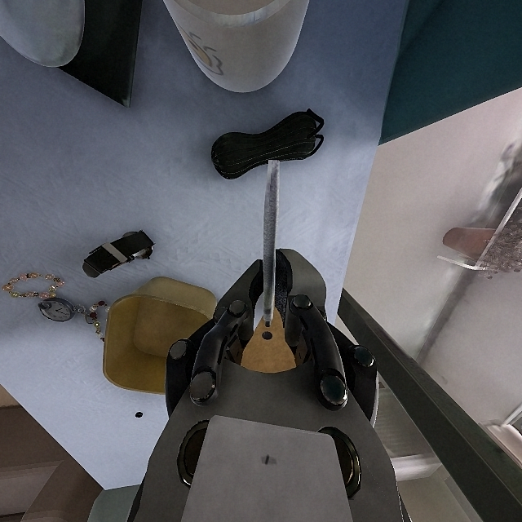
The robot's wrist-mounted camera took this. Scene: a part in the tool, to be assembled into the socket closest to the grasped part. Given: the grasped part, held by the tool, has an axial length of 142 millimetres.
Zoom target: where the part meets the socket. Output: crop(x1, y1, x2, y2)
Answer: crop(210, 270, 310, 370)
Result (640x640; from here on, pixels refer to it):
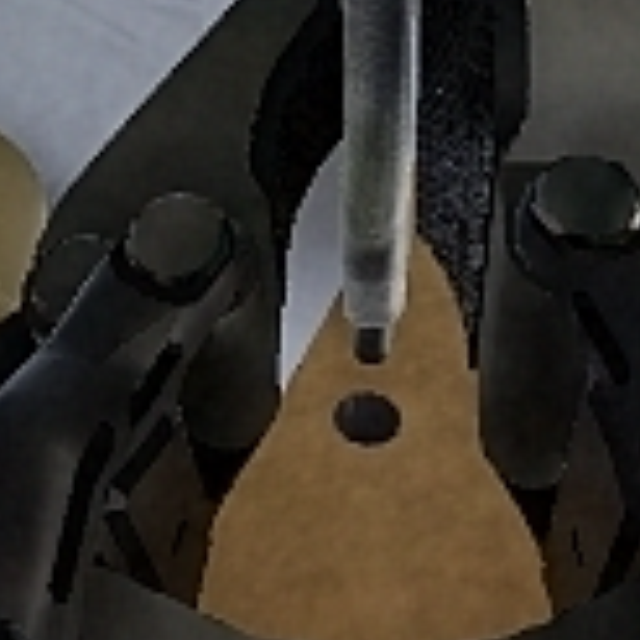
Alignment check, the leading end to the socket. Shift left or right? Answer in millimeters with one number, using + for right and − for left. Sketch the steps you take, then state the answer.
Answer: Leading end at (371, 349), socket at (367, 418)
Gap along the axis ≈ 10.7 mm
Pushed straight in, it lands at (367, 400)
Its miss has a component of 1.5 px left
Scale that way ≈ 6.23 px/mm
Offset = 1.5 / 6.23 = 0.2 mm
Final answer: 0.2
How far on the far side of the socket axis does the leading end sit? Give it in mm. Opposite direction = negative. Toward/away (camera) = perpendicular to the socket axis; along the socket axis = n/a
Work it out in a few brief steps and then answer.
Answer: Leading end at (371, 349), socket at (367, 418)
Gap along the axis ≈ 10.7 mm
Pushed straight in, it lands at (367, 400)
Its miss has a component of 18.3 px farther from the camera
Scale that way ≈ 4.87 px/mm
Offset = 18.3 / 4.87 = 3.8 mm
Final answer: 3.8
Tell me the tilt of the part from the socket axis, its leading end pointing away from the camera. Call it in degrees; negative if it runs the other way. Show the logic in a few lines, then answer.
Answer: Leading end at (371, 349)
50 mm back along its center line: (379, 105)
If it were straight, that would be at (391, 72)
The difference has a component of 29.9 px closer to the camera
At about 3.67 px/mm, that's 29.9 / 3.67 = 8.1 mm
Its rear end leans asin(8.1 / 50) = 9° that way, so its leading end points farther from the camera
Final answer: 9
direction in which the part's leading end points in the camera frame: [0.00, 0.85, 0.52]
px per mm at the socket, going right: 6.3
